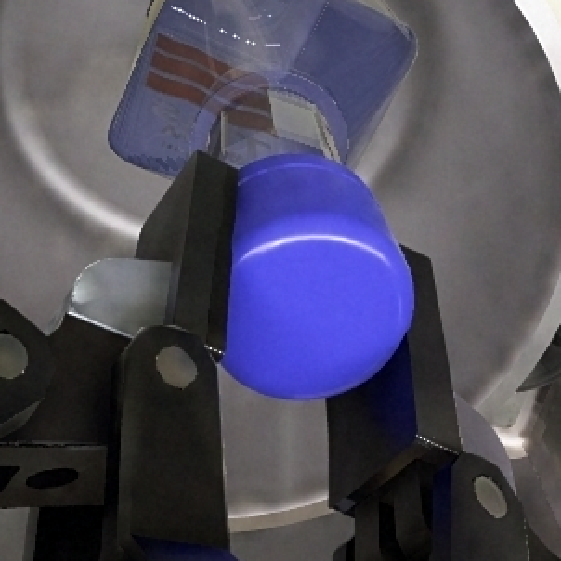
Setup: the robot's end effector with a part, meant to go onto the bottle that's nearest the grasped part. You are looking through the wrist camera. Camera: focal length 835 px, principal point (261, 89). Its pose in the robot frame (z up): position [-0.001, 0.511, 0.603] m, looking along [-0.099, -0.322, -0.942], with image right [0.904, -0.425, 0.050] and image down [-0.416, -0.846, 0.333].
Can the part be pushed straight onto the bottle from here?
Not yet. Swing the part's rear end 3.7° left, pivoting on its leading end. Shift the part 3 mm toward the camera. Then push it straight on.
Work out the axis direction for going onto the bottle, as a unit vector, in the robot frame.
[0.00, 0.00, -1.00]
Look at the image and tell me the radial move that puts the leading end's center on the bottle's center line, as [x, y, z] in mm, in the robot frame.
[-0.2, 2.9, 0.0]
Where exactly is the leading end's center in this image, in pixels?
(289, 240)
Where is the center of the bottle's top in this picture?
(276, 195)
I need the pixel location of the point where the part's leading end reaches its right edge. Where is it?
(382, 223)
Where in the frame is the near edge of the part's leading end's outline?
(276, 154)
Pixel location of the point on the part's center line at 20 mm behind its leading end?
(309, 310)
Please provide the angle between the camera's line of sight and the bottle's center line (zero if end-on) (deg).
27.0°
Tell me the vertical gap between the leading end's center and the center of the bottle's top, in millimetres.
12 mm
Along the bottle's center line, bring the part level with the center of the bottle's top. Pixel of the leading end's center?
(284, 207)
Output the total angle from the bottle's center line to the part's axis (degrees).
3.7°
